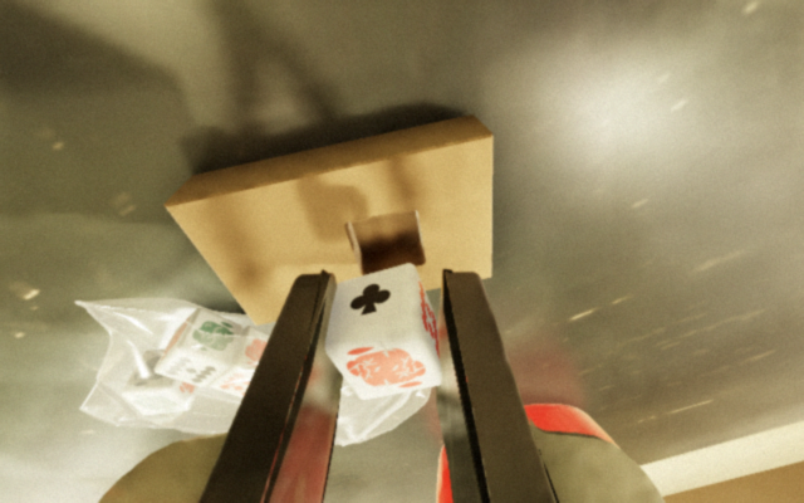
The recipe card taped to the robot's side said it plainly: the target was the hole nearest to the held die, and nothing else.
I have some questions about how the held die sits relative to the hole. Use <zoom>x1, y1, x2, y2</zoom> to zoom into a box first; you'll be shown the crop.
<zoom>200, 140, 480, 420</zoom>
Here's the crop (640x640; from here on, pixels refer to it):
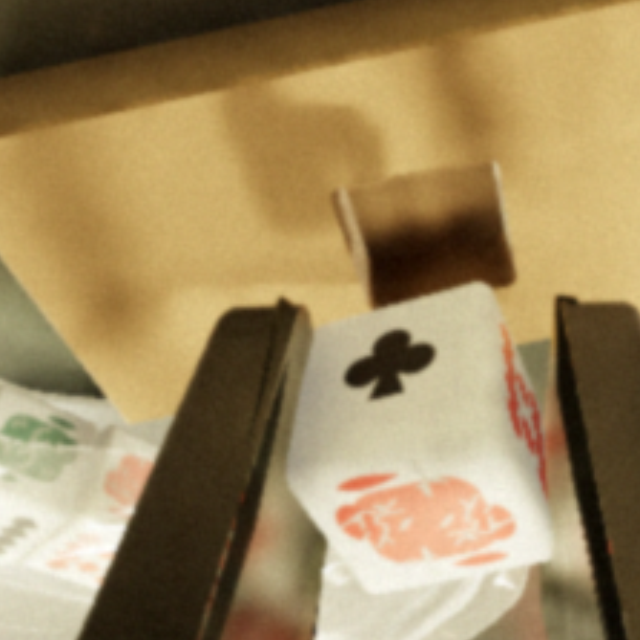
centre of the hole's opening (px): [429, 240]
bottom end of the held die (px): [431, 366]
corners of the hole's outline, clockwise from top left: [326, 190], [496, 154], [518, 284], [371, 314]
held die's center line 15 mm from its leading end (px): [423, 512]
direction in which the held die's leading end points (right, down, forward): [0.00, -0.56, 0.83]
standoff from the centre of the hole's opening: 17.7 mm
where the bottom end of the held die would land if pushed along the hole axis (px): [418, 244]
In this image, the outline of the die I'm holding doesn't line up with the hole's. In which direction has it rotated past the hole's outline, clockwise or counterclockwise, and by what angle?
Counterclockwise, 9°.
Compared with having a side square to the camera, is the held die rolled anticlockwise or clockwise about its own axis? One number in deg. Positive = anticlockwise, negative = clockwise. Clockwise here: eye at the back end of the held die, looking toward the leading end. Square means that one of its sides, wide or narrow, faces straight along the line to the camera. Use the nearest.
23
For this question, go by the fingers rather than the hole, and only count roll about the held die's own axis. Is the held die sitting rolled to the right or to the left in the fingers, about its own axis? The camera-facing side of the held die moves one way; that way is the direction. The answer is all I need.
left
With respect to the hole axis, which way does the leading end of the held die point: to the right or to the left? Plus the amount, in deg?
right, 6 degrees
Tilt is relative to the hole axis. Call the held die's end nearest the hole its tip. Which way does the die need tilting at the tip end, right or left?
Left
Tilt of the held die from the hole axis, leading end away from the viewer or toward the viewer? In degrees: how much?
away, 5 degrees
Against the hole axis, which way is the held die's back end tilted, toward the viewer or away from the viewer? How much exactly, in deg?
toward, 5 degrees
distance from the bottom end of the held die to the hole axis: 1.2 mm
